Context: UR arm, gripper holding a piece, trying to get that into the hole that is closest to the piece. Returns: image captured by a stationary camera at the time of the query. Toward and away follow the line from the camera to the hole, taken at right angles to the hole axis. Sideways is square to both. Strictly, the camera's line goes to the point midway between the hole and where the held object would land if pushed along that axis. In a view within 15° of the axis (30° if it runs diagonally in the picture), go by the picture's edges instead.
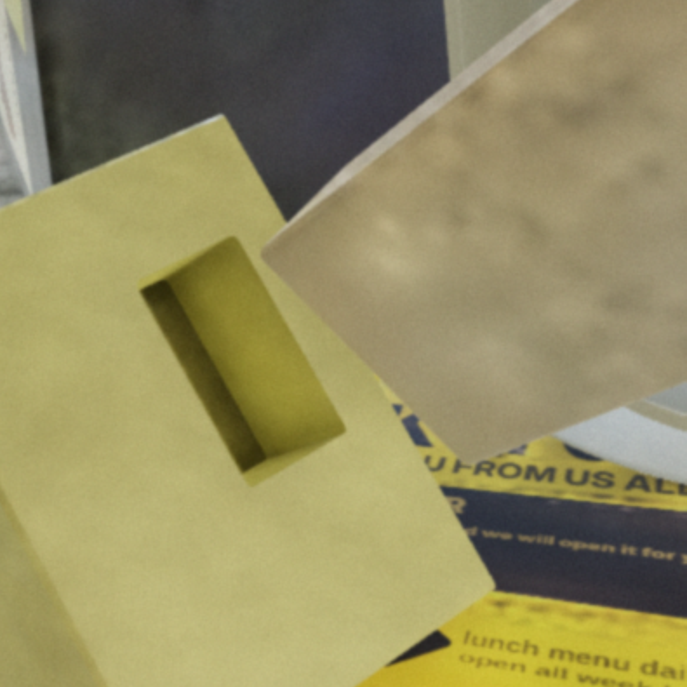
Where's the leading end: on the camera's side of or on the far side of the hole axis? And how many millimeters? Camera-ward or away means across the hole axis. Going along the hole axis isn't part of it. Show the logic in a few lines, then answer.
Leading end at x=403, y=311, hole at x=242, y=357
Gap along the axis ≈ 30.2 mm
Pushed straight in, it lands at x=198, y=402
Its miss has a component of 60.1 px towards the camera
Scale that way ≈ 7.52 px/mm
Offset = 60.1 / 7.52 = 8.0 mm
Answer: 8.0 mm to the camera's side

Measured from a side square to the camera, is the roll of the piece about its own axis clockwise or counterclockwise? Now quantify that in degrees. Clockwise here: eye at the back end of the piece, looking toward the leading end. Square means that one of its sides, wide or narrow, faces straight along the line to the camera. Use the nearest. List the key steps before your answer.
Across its leading end, its midline runs from x=300, y=208 to x=508, y=416
Square to the camera, that would run from x=320, y=194 to x=489, y=433
So it's rolled about 13° counterclockwise
Answer: 13 degrees counterclockwise

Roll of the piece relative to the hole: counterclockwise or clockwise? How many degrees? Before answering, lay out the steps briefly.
Across its leading end, its midline runs from x=300, y=208 to x=508, y=416
Matched to the hole, that would run from x=323, y=193 to x=486, y=435
So it's rolled about 14° counterclockwise
Answer: 14 degrees counterclockwise

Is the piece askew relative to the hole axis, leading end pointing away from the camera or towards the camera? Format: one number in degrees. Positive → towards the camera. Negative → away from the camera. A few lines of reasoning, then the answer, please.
Leading end at x=403, y=311
20 mm back along its center line: x=586, y=203
If it were straight, that would be at x=608, y=219
The difference has a component of 9.9 px towards the camera
At about 9.79 px/mm, that's 9.9 / 9.79 = 1.0 mm
Its back end leans asin(1.0 / 20) = 3° that way, so its leading end points away from the camera
Answer: -3
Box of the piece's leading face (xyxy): [251, 163, 550, 470]
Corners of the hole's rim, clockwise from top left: x=134, y=282, x=235, y=233, x=348, y=431, x=249, y=489
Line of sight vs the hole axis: 40 degrees
